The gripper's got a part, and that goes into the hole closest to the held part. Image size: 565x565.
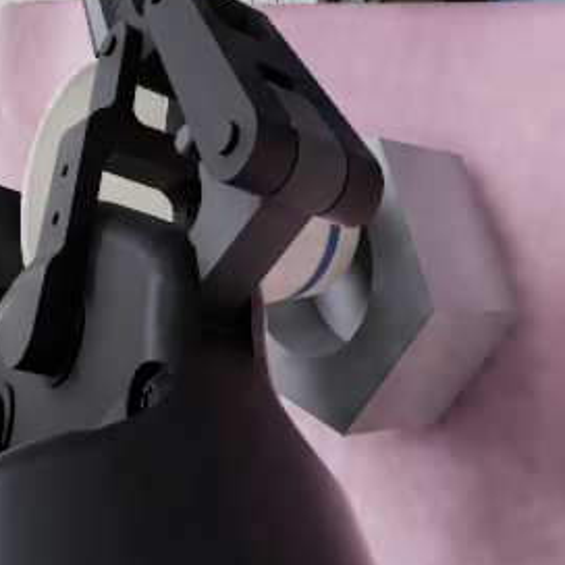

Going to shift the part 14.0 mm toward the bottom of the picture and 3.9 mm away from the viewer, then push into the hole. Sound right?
Not yet. Tilt the part's back end 4° away from the viewer, pivoting on its leading end. Then make that move, and slide it straight in.
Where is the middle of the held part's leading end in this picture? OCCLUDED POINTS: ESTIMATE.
(295, 211)
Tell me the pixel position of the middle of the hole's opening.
(300, 256)
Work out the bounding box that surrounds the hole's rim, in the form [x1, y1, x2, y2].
[241, 166, 372, 356]
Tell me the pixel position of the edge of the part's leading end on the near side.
(361, 215)
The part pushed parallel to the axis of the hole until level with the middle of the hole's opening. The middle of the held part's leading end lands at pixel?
(309, 213)
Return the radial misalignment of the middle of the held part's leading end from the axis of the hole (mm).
14.5
